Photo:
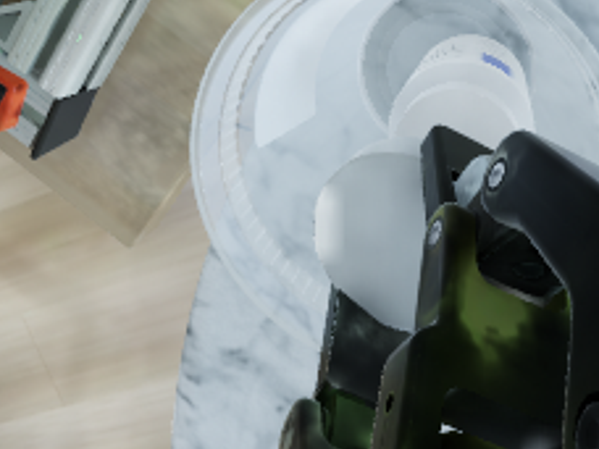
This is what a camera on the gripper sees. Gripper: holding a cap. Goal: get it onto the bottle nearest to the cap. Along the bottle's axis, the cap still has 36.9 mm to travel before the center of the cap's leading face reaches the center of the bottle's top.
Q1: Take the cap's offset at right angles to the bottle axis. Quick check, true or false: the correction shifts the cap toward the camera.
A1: True
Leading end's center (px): (414, 221)
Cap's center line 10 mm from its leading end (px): (401, 239)
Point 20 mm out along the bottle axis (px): (450, 175)
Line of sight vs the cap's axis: 31.6 deg
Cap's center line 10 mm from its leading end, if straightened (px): (408, 239)
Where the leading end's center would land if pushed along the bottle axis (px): (430, 171)
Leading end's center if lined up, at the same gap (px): (445, 198)
